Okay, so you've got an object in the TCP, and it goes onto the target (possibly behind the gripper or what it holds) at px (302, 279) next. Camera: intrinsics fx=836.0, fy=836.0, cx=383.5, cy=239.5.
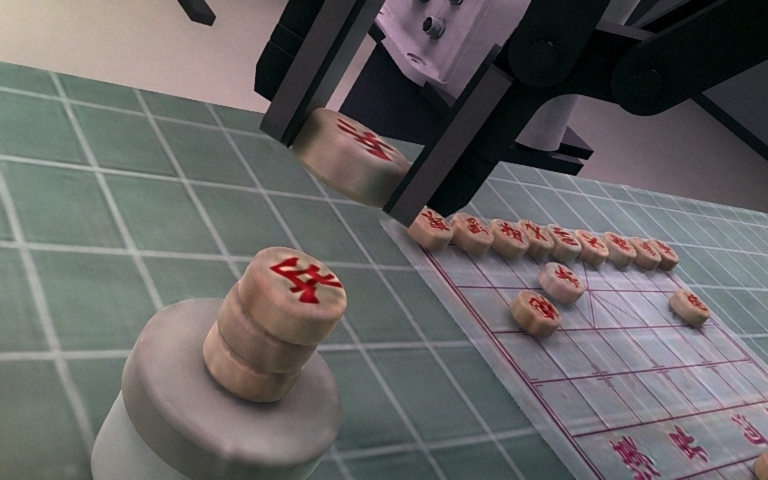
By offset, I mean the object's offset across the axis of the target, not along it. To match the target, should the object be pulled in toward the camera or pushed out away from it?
Pushed out
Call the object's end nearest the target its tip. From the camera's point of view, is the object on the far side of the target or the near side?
The near side
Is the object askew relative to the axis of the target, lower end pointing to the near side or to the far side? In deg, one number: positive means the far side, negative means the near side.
-9
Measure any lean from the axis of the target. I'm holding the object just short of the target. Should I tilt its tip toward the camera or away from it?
Away from the camera.
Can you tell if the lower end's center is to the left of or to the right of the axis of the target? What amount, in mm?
4.9 mm left
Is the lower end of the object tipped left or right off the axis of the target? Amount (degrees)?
1° left
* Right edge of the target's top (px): (347, 306)
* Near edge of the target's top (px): (287, 305)
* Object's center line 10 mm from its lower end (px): (364, 137)
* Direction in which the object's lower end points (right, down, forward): [-0.53, 0.79, 0.30]
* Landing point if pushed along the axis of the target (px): (278, 277)
